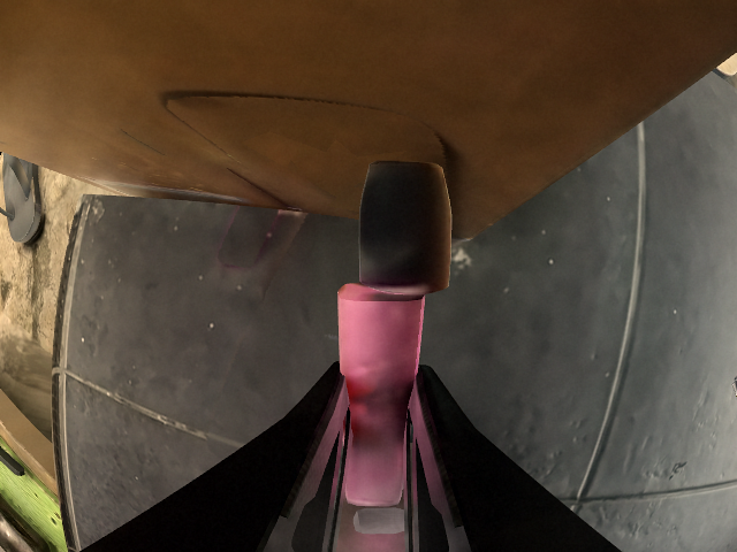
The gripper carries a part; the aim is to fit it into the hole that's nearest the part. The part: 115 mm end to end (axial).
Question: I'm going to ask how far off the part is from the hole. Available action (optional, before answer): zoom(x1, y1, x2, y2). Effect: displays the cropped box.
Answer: zoom(270, 322, 500, 552)
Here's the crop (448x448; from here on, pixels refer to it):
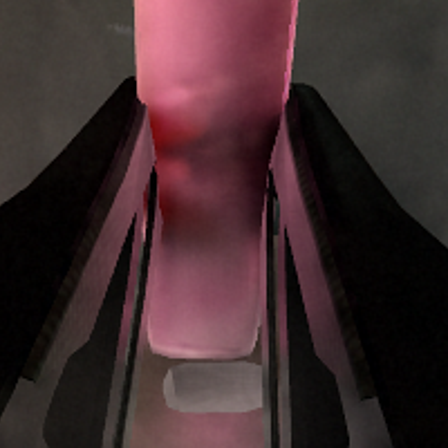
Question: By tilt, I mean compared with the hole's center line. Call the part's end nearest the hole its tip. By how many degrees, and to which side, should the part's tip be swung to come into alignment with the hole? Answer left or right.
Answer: 4 degrees, right
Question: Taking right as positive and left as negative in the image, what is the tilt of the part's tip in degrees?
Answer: -4°
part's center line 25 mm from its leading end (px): [205, 261]
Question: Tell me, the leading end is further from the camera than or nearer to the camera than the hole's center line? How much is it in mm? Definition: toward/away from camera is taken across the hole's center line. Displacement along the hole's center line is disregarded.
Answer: 2.6 mm further
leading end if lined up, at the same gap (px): [212, 347]
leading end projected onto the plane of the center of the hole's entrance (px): [206, 377]
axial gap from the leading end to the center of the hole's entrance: 17.7 mm
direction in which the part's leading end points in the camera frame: [-0.01, 0.91, 0.41]
